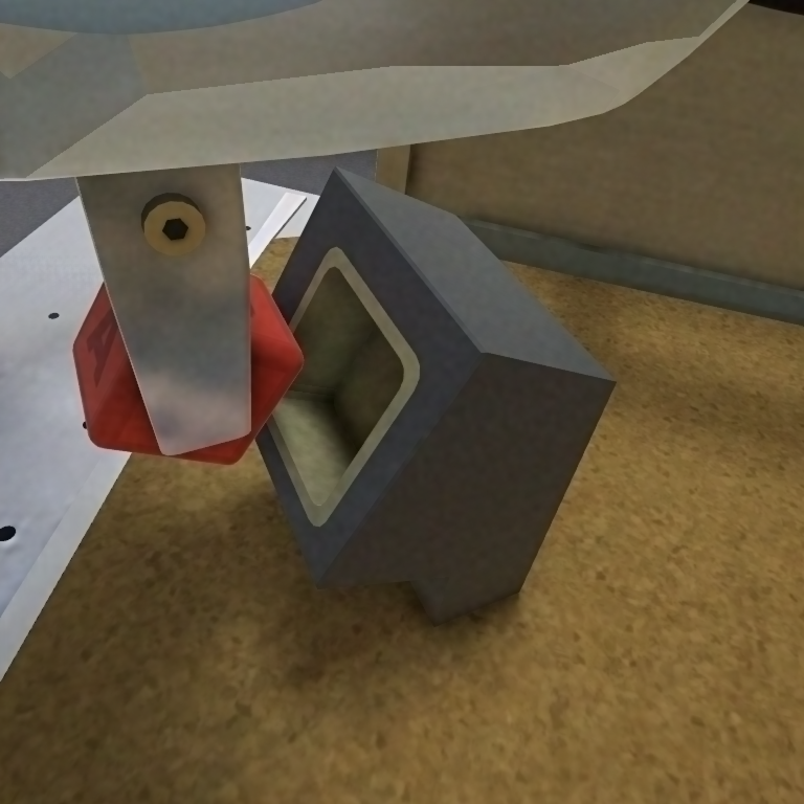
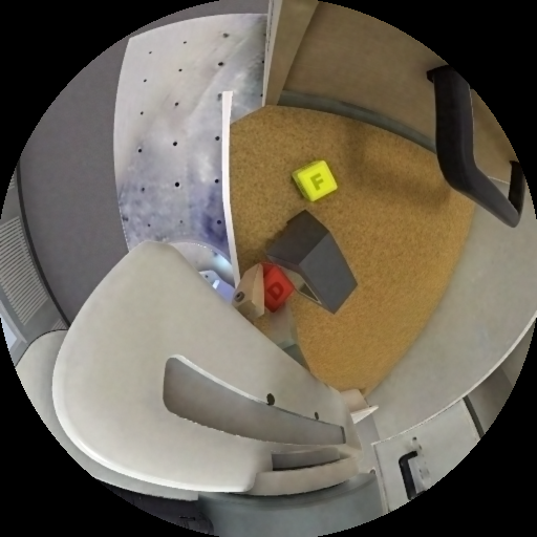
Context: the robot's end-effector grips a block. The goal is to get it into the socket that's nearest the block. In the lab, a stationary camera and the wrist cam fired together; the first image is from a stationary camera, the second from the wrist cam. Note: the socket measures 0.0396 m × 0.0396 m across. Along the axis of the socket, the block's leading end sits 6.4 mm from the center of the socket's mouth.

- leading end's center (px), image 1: (252, 371)
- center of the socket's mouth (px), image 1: (325, 383)
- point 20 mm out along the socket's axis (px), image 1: (241, 371)
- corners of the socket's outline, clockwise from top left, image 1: (332, 259), (410, 373), (317, 513), (262, 391)
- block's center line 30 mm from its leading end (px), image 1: (127, 339)
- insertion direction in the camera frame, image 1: [0.76, 0.10, 0.65]
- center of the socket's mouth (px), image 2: (298, 284)
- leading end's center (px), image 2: (278, 273)
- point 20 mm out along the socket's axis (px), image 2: (284, 298)
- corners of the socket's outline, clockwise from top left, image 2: (278, 266), (299, 275), (319, 302), (298, 290)
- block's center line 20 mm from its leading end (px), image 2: (265, 288)
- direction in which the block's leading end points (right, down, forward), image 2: [0.66, -0.71, 0.25]
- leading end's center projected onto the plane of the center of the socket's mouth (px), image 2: (282, 269)
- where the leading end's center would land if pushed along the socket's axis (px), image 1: (276, 374)
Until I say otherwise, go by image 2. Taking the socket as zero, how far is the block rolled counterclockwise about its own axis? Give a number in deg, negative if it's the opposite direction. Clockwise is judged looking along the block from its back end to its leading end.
0.7
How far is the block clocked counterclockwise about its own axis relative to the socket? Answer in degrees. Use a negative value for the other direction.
0.7
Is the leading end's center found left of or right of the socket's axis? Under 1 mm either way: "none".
left
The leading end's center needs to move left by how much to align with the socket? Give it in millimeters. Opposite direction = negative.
-22
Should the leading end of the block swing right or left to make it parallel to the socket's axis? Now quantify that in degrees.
right, 2.6°
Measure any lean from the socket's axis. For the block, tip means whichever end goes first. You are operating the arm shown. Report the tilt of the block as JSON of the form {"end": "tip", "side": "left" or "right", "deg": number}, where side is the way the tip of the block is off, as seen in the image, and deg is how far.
{"end": "tip", "side": "left", "deg": 2.6}
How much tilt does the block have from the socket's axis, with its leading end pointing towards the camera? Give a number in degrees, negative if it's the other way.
-5.4
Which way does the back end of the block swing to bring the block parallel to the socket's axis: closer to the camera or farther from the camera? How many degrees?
farther, 5.4°
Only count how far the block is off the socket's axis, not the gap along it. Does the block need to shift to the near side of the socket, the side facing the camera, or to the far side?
near
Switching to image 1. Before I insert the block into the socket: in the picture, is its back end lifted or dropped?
Lifted
